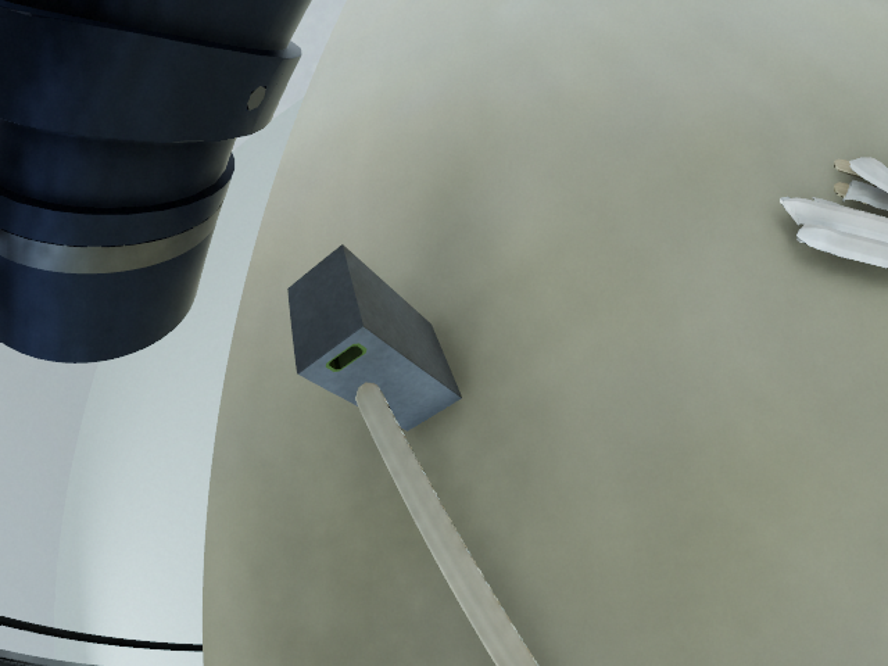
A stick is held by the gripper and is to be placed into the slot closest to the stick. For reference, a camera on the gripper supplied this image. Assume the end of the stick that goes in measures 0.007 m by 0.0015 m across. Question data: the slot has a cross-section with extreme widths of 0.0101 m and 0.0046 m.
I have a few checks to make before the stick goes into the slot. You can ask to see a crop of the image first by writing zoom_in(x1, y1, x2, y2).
zoom_in(280, 320, 460, 500)
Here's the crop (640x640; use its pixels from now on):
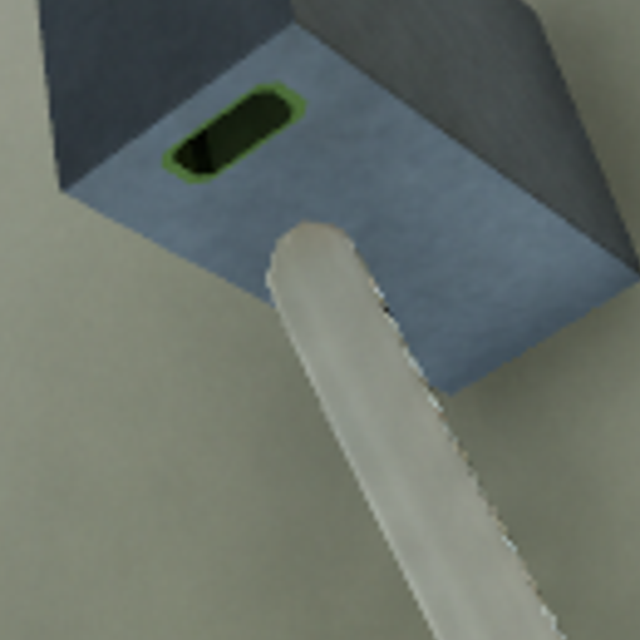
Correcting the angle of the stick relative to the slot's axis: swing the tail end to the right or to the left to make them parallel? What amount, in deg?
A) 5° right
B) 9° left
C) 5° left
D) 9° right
B
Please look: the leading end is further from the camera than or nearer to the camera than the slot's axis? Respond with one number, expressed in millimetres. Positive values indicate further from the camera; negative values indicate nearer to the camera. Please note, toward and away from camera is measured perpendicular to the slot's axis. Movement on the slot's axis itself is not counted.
-1
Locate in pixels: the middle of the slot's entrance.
(233, 134)
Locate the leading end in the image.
(295, 234)
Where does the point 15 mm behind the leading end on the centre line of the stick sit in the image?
(377, 401)
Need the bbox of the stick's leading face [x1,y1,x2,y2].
[262, 209, 329, 258]
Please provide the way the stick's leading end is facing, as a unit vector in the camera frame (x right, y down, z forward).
[-0.46, -0.67, 0.59]
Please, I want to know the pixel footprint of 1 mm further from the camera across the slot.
8.5
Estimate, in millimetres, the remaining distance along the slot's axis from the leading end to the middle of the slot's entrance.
11 mm
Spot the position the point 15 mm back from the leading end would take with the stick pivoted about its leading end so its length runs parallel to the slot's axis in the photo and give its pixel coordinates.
(342, 413)
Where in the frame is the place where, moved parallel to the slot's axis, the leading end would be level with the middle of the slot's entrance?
(267, 121)
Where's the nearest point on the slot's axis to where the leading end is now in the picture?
(259, 247)
